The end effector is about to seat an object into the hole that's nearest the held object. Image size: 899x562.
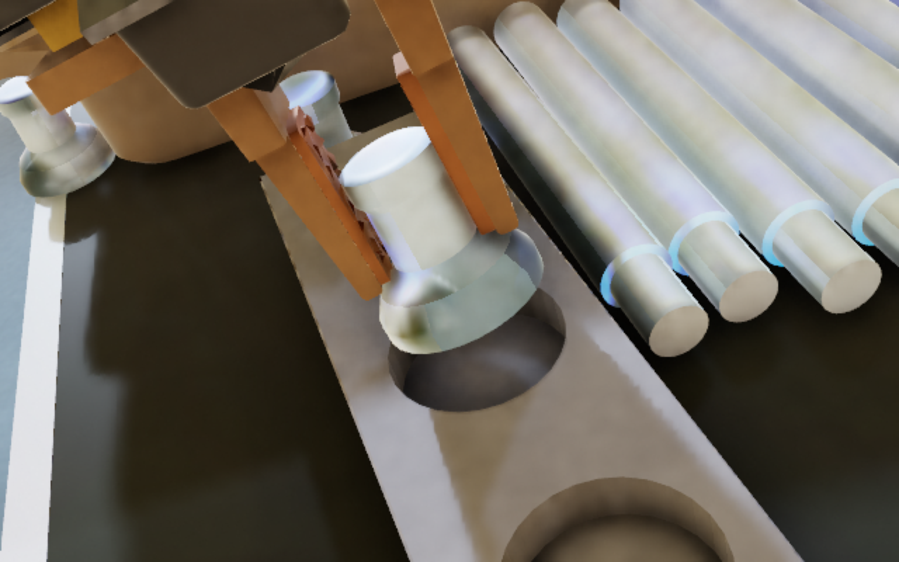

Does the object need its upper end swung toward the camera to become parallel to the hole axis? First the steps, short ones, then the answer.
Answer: If it were straight, the object would be seen about 49° from end-on
It's seen about 62° from end-on
Its upper end leans 62 - 49 = 13° away from the camera, so its lower end points toward the camera
Answer: Yes
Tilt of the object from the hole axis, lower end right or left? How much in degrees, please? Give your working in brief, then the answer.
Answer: Lower end at (464, 296)
30 mm back along its center line: (393, 169)
If it were straight, that would be at (424, 175)
The difference has a component of 27.6 px left
At about 5.57 px/mm, that's 27.6 / 5.57 = 5.0 mm
Its upper end leans asin(5.0 / 30) = 10° that way, so its lower end points right
Answer: Right, 10 degrees
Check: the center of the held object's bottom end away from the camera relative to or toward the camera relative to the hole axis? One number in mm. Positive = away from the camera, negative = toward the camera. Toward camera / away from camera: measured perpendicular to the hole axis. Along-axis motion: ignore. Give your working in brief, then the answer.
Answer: Lower end at (464, 296), hole at (475, 340)
Gap along the axis ≈ 7.7 mm
Pushed straight in, it lands at (474, 323)
Its miss has a component of 16.4 px away from the camera
Scale that way ≈ 3.45 px/mm
Offset = 16.4 / 3.45 = 4.8 mm
Answer: 4.8
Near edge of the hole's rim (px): (497, 405)
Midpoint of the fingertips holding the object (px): (436, 244)
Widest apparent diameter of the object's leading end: 171 px
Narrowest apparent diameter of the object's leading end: 80 px
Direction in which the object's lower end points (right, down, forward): [0.44, 0.78, 0.45]
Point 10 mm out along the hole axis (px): (463, 304)
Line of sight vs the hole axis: 46 degrees
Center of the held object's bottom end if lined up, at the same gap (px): (466, 313)
